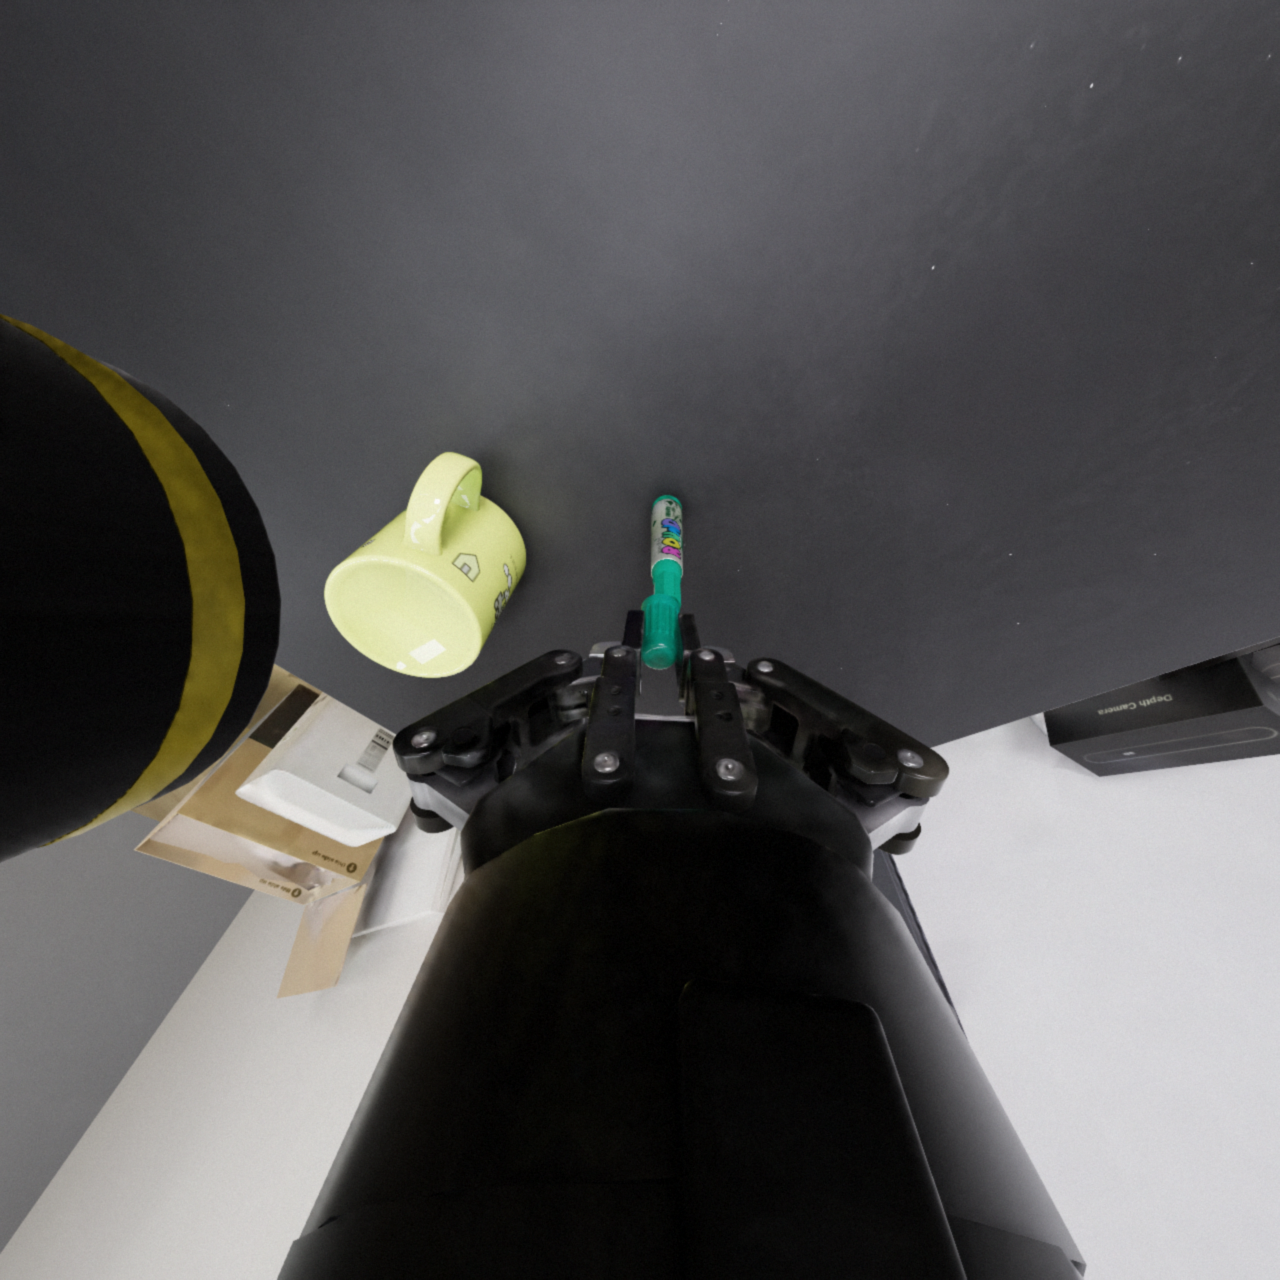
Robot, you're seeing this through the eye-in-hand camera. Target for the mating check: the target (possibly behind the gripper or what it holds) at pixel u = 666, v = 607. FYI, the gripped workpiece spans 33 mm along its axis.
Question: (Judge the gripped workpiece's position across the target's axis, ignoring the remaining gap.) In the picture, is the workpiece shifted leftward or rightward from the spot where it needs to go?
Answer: It's shifted leftward.
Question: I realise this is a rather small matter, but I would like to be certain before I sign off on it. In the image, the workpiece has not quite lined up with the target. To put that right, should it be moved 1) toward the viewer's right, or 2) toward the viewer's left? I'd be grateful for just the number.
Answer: 1
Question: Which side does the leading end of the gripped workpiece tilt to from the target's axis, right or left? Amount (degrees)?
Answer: 0°
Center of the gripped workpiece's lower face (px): (659, 609)
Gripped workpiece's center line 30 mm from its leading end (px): (658, 654)
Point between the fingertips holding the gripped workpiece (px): (658, 633)
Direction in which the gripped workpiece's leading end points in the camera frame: [0.05, -0.66, 0.75]
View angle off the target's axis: 35°
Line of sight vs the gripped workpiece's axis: 37°
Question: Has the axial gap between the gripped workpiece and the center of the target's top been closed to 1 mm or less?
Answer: Yes
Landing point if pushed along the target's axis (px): (659, 608)
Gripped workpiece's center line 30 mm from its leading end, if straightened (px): (658, 652)
